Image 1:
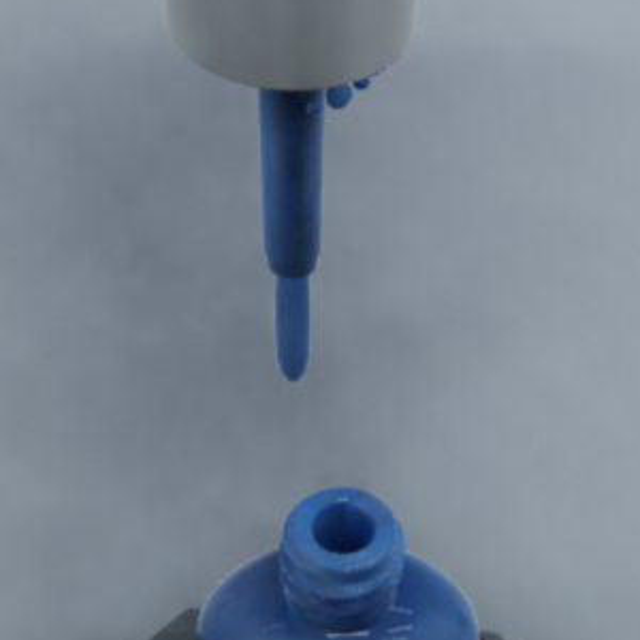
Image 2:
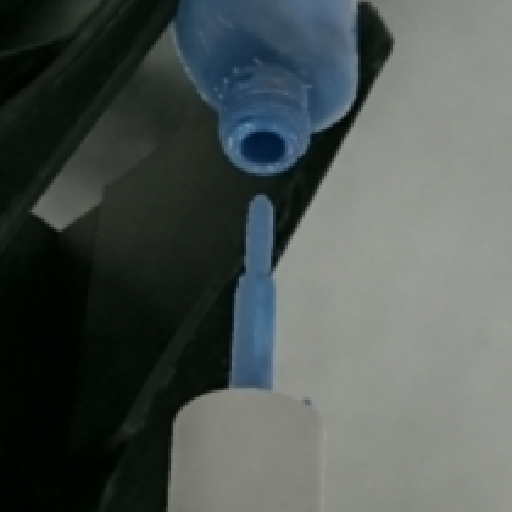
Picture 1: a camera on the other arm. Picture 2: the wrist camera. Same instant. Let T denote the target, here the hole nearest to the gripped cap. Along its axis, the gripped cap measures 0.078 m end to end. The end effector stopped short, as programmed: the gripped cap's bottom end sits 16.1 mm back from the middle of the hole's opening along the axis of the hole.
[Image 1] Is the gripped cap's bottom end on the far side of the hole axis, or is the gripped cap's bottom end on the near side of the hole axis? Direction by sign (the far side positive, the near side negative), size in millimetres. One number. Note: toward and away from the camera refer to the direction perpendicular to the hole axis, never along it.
5
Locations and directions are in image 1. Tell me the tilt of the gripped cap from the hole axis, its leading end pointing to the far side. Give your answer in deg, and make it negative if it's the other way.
1.4
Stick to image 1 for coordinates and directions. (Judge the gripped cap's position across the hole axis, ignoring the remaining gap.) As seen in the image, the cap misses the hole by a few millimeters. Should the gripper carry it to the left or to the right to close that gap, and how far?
To the right, 5 mm
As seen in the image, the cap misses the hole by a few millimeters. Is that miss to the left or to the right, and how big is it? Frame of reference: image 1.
To the left, 5 mm
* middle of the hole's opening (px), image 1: [343, 527]
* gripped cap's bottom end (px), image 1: [293, 376]
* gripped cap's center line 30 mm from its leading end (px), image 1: [291, 76]
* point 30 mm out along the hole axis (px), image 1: [356, 296]
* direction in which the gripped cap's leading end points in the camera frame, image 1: [-0.04, 0.57, 0.82]
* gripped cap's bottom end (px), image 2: [261, 198]
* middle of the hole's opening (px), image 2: [263, 148]
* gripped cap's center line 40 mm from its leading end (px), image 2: [247, 475]
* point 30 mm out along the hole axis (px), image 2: [259, 319]
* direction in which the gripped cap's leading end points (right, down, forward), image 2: [0.02, -0.77, 0.63]
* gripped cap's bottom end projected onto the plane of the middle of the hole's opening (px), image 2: [263, 110]
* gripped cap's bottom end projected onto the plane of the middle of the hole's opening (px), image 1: [293, 488]
